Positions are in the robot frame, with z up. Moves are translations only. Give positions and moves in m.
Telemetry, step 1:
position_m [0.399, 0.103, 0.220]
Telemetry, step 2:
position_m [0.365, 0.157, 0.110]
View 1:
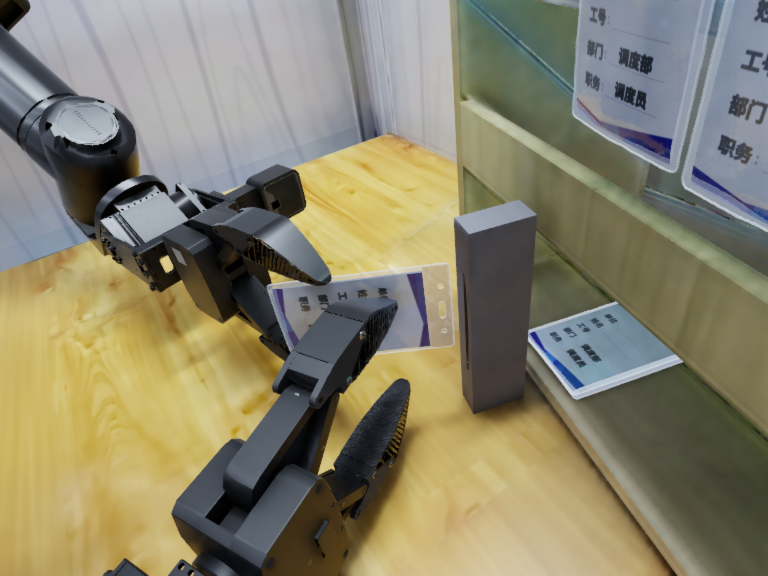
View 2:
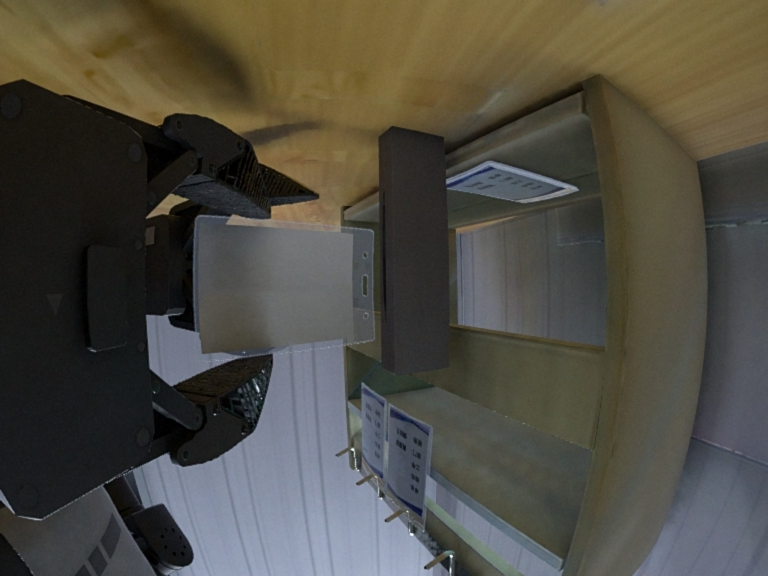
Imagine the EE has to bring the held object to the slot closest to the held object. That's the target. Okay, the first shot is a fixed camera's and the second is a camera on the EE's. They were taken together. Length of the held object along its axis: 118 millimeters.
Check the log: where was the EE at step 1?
[0.399, 0.103, 0.220]
